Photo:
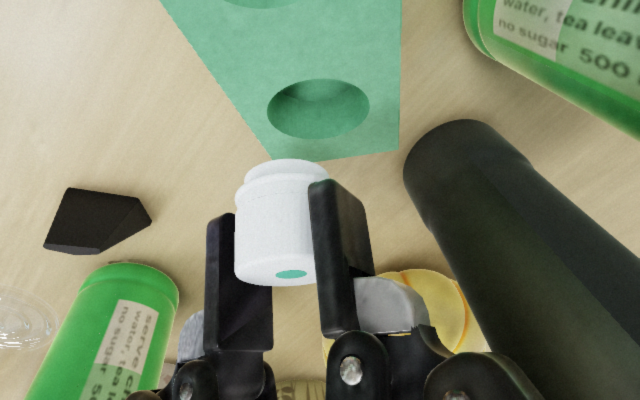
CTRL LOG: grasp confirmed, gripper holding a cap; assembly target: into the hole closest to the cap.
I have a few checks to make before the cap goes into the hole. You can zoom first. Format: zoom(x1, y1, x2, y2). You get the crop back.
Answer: zoom(140, 50, 460, 370)
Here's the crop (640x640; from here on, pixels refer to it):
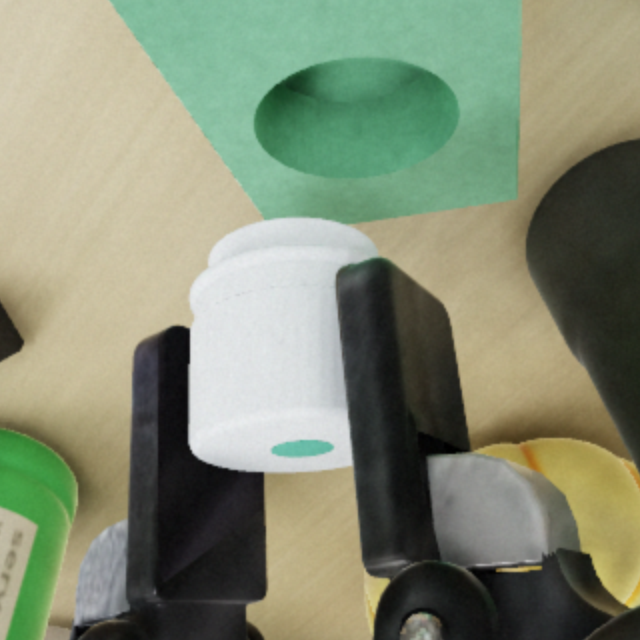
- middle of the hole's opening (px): (357,125)
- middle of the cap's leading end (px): (294,262)
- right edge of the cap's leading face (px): (378,257)
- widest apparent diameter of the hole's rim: 206 px
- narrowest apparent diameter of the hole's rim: 120 px
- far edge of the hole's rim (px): (356,178)
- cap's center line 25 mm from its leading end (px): (301,422)
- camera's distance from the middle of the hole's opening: 12.3 cm
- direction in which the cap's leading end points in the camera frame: [-0.08, -0.90, 0.44]
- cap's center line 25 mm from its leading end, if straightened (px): (300,426)
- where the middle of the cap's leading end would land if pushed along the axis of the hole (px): (289,127)

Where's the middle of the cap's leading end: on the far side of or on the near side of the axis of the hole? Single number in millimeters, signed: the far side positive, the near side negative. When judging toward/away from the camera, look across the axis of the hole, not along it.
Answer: -1

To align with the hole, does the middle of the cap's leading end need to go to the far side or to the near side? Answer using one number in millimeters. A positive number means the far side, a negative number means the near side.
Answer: 1

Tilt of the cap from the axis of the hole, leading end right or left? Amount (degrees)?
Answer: left, 0.5°

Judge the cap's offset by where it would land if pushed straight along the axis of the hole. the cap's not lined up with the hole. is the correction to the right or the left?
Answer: to the right

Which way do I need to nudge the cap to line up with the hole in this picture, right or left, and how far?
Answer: Right, 11 mm

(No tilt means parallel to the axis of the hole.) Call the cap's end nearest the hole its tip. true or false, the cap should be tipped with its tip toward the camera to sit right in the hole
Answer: true

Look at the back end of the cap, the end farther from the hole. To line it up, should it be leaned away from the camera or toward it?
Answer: Away
